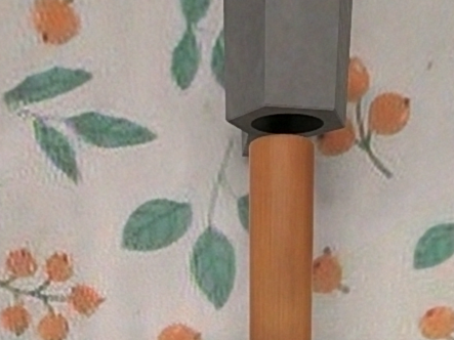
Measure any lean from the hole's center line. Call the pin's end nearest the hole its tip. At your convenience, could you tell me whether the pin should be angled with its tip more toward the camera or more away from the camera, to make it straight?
Toward
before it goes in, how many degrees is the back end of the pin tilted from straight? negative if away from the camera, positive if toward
+5°
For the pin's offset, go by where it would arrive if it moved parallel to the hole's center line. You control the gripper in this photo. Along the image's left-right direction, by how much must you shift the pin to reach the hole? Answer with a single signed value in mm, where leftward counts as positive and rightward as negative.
-1.8 mm
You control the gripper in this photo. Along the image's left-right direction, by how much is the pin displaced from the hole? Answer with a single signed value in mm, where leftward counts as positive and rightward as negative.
+1.8 mm
